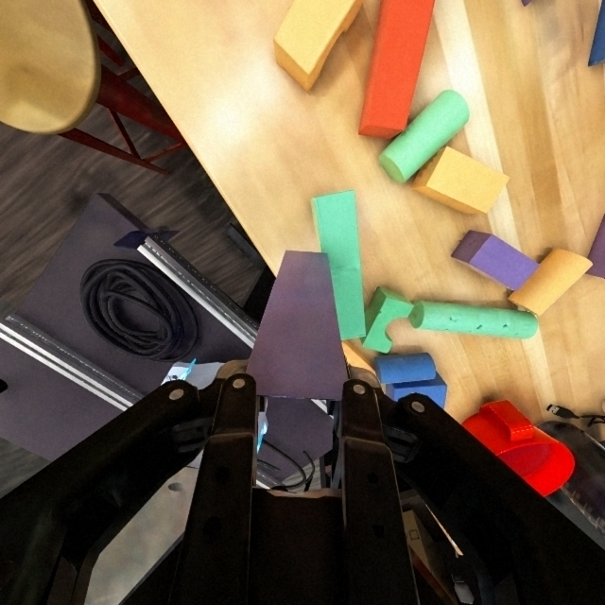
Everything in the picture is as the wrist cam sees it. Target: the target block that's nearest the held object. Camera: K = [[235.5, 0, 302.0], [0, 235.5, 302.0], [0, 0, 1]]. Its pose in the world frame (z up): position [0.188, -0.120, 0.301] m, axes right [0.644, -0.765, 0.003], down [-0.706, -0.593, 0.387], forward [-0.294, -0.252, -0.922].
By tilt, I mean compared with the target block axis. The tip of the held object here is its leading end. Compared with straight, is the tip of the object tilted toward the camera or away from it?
The tip is tilted 7.6° toward the camera.
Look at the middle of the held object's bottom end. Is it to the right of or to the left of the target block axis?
Left
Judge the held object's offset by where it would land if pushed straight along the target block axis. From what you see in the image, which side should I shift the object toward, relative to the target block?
The right
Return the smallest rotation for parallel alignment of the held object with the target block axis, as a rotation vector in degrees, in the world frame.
[-5, 6, 0]
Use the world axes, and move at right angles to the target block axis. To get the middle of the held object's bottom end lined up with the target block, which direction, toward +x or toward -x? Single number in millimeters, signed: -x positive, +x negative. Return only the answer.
-33.0
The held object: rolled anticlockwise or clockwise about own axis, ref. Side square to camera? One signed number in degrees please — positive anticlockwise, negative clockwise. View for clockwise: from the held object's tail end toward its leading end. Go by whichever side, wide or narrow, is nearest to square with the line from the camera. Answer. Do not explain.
-4.6
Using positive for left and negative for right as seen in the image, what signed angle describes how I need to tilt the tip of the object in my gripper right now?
2.6°
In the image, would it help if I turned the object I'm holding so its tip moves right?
No
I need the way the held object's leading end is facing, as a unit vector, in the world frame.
[0.11, 0.09, -0.99]
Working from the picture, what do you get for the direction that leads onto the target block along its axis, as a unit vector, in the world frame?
[0.00, 0.00, -1.00]
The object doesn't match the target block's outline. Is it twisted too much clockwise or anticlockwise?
clockwise
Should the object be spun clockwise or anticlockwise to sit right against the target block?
anticlockwise
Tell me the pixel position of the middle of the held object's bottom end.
(303, 288)
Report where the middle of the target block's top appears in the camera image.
(343, 275)
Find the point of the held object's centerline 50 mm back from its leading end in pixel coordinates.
(303, 317)
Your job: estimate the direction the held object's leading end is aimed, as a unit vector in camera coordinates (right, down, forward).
[0.00, -0.51, 0.86]
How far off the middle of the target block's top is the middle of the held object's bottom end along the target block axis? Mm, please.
Hard to tell from this far: about 5 to 30 mm. A closer look would help.
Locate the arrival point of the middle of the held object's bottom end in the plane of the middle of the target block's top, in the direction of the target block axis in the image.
(303, 284)
